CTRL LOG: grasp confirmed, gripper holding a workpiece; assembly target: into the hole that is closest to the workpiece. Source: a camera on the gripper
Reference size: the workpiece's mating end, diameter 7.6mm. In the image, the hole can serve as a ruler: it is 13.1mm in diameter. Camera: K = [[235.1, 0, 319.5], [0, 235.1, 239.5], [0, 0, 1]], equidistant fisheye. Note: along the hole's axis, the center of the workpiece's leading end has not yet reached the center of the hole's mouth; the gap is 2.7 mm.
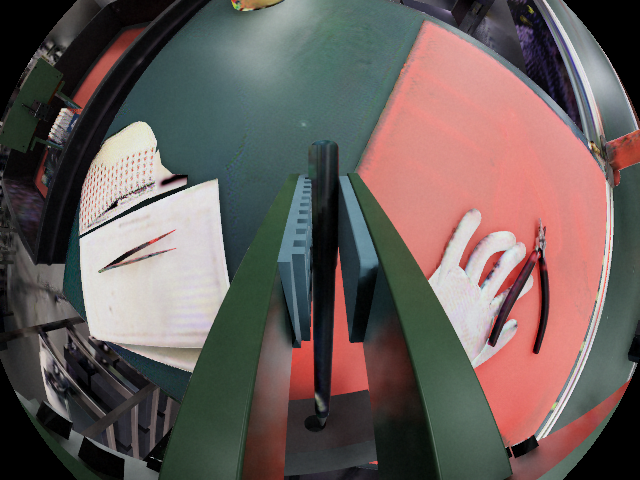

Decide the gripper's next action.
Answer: Shift the workpiece 4.1 mm left and 2.8 mm to the far side. Then guide it straight in.
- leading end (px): (322, 424)
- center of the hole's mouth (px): (315, 423)
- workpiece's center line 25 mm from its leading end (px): (322, 402)
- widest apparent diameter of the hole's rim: 22 px
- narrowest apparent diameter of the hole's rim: 17 px
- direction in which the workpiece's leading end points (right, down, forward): [0.00, 0.97, 0.26]
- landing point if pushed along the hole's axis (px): (322, 426)
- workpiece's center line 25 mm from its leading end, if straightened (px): (322, 401)
